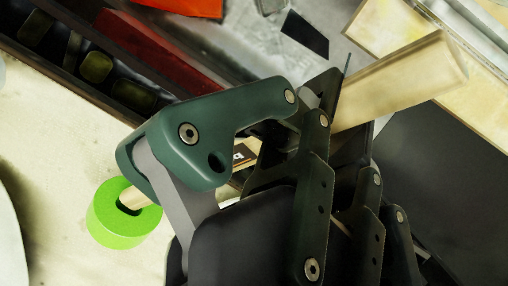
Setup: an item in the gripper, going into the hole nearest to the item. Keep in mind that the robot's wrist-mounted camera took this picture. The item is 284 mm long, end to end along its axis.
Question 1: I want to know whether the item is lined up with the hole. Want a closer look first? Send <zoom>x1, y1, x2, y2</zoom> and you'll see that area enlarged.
<zoom>70, 150, 170, 250</zoom>
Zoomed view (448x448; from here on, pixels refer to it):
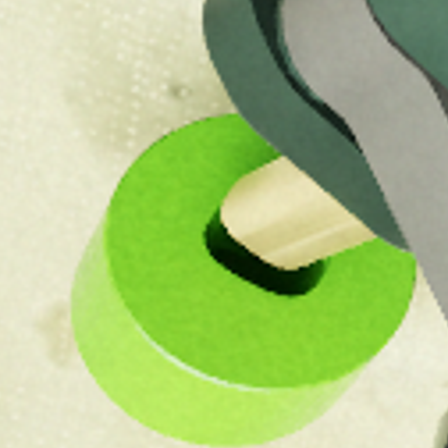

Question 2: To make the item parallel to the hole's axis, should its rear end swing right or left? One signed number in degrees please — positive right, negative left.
-15

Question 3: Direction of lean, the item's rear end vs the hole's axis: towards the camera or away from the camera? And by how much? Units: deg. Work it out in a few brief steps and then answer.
Leading end at (273,221)
20 mm back along its center line: (316,202)
If it were straight, that would be at (304,174)
The difference has a component of 14.6 px towards the camera
At about 4.36 px/mm, that's 14.6 / 4.36 = 3.3 mm
Its rear end leans asin(3.3 / 20) = 9° that way, so its leading end points away from the camera
Answer: towards, 9 degrees

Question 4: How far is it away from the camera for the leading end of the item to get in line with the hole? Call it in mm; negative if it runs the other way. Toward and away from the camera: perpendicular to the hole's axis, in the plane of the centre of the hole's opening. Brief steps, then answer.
Leading end at (273,221), hole at (269,244)
Gap along the axis ≈ 5.5 mm
Pushed straight in, it lands at (264,233)
Its miss has a component of 7.2 px away from the camera
Scale that way ≈ 4.3 px/mm
Offset = 7.2 / 4.3 = 1.7 mm
Answer: -1.7
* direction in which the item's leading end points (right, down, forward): [-0.67, 0.30, 0.68]
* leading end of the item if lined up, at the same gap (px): (277,232)
